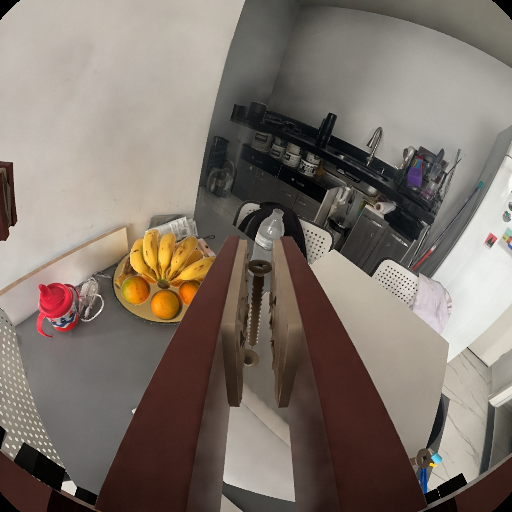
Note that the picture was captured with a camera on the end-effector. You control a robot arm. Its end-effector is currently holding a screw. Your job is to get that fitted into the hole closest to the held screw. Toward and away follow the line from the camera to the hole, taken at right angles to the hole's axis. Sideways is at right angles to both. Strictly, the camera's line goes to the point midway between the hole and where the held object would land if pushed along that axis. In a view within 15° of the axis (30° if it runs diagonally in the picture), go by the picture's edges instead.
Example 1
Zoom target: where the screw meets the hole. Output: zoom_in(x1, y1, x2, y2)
zoom_in(210, 280, 320, 390)
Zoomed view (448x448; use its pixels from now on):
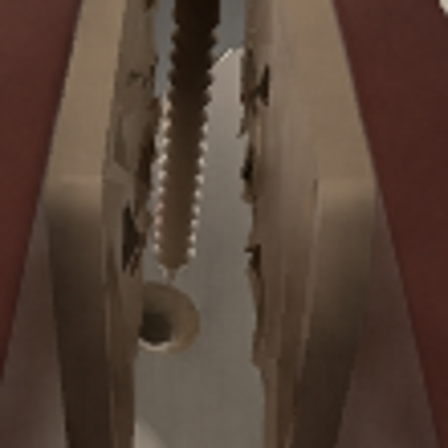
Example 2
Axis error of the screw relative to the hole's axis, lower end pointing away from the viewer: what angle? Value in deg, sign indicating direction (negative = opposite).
-6.3
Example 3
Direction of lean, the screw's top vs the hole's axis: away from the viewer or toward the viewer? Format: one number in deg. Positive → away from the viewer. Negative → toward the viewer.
6.3
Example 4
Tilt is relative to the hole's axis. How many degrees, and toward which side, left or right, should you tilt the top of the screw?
14.5 degrees, right
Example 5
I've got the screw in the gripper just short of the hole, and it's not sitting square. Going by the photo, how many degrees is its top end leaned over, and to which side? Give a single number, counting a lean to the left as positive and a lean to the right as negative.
14.5°
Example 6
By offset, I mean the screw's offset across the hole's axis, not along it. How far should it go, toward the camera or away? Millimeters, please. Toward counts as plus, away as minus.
+2.3 mm
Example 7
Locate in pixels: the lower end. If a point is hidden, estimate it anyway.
(170, 287)
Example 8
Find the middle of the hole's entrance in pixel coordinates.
(159, 318)
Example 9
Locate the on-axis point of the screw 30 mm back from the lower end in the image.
(196, 18)
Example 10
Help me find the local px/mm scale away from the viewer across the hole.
9.3
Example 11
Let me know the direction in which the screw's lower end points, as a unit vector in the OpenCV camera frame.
[-0.07, 0.89, 0.46]
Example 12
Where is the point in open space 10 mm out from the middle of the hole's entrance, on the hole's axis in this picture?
(188, 267)
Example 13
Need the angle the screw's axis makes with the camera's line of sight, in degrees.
40.3 degrees
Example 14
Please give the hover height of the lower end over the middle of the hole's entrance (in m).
0.0020 m
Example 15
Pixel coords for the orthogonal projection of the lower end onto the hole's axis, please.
(164, 308)
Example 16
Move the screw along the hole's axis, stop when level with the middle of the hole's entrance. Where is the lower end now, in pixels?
(164, 297)
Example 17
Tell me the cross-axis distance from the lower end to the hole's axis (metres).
0.0024 m
